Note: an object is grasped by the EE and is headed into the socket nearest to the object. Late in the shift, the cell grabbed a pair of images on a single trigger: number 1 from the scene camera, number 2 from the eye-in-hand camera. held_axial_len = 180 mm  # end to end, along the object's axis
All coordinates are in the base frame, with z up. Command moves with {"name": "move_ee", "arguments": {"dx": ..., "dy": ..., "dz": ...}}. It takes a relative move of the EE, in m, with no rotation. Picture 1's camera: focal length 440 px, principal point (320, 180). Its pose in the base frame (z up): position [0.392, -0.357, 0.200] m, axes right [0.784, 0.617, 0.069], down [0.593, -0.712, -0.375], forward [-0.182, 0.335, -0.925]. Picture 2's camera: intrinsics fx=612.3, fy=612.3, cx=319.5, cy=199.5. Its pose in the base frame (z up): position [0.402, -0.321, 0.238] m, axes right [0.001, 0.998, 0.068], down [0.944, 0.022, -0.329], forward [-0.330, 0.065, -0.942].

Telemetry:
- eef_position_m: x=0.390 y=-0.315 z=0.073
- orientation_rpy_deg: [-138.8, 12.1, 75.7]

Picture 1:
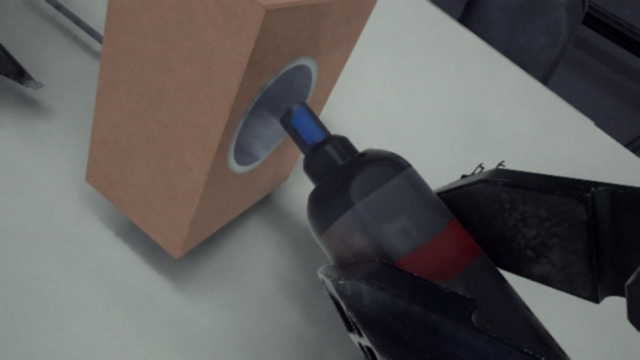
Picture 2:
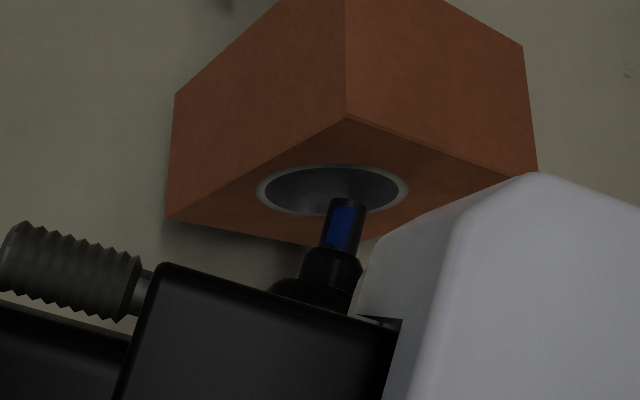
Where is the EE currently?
x=0.390 y=-0.315 z=0.073
